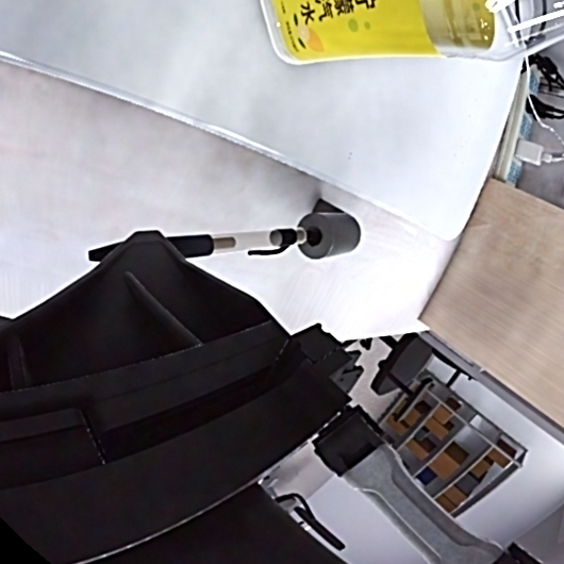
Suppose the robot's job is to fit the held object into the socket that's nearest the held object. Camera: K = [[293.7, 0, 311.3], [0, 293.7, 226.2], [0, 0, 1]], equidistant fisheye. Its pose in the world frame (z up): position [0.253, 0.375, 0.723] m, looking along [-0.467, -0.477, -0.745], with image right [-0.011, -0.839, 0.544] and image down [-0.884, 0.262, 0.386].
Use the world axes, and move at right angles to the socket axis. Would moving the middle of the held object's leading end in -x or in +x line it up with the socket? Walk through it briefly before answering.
Move down in the image ≈ 1.6 mm, along [-0.87, 0.19, 0.46]
Move away from the camera ≈ 2.6 mm, along [-0.35, 0.42, -0.84]
x: 1.6 × -0.87 + 2.6 × -0.35 = -2.3 mm
Final answer: -x
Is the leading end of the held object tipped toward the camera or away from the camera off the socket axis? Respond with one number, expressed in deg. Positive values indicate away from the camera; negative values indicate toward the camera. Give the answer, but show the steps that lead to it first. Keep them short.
If it were straight, the held object would be seen about 37° from end-on
It's seen about 38° from end-on
Its rear end leans 38 - 37 = 1° away from the camera, so its leading end points toward the camera
Final answer: -1
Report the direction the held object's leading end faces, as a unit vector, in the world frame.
[-0.34, -0.90, -0.28]
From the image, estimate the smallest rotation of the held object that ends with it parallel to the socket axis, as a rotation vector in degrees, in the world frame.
[1, 0, -1]
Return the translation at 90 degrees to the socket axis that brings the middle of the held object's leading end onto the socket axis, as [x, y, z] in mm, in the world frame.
[-2.3, 1.4, -1.5]
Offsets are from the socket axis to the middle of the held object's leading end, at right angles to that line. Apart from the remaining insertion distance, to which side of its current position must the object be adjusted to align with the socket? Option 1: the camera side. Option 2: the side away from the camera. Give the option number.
2
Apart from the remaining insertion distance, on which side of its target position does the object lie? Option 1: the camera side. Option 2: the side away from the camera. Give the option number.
1
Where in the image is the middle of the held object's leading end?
x=309, y=234
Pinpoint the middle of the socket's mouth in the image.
x=313, y=236
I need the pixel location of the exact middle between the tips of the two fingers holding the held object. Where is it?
x=143, y=245
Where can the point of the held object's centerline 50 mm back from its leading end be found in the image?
x=255, y=239
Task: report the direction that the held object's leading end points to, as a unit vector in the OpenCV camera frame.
[0.60, -0.04, 0.80]
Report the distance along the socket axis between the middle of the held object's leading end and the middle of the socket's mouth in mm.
7.7 mm
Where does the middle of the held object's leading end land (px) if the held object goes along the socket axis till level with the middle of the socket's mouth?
x=316, y=233
